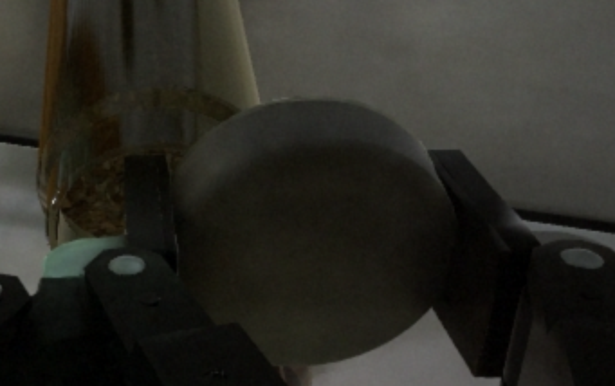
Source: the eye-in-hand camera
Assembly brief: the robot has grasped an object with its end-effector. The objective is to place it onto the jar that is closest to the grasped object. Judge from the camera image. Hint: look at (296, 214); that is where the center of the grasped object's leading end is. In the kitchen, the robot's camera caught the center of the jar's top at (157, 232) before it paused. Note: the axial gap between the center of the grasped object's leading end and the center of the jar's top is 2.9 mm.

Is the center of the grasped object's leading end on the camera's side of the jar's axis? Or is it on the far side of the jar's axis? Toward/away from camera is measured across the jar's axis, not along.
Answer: Camera's side
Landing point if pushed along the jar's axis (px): (293, 203)
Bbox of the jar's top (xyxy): [45, 141, 272, 309]
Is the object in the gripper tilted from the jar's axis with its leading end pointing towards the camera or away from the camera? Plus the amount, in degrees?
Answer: Away, 6 degrees
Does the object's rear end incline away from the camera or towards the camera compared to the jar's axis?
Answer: Towards
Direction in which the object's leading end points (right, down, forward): [0.02, -0.58, 0.82]
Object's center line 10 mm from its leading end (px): (307, 251)
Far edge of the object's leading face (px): (306, 315)
